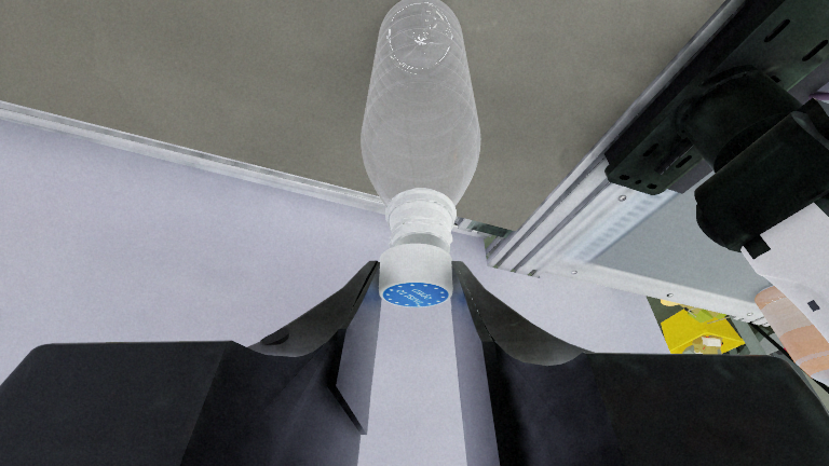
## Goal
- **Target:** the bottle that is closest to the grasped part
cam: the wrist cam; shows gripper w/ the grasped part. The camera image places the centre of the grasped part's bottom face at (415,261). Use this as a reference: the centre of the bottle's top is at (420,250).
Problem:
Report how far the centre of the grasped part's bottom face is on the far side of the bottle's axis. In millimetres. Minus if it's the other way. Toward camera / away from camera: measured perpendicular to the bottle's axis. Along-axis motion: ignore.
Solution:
3
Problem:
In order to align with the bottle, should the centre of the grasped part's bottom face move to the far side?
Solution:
No
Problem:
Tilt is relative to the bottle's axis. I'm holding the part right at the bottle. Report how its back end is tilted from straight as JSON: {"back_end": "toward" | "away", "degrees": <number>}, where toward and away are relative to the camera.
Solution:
{"back_end": "away", "degrees": 8}
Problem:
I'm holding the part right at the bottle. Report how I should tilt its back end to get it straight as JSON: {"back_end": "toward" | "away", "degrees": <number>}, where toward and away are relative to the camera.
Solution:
{"back_end": "toward", "degrees": 8}
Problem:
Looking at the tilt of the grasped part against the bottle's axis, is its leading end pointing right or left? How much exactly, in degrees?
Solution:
Left, 1 deg
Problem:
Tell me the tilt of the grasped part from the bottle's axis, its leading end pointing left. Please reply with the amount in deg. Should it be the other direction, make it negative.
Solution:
1
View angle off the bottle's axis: 53 deg
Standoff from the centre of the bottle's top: 4 mm
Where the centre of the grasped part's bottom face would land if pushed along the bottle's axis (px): (415,254)
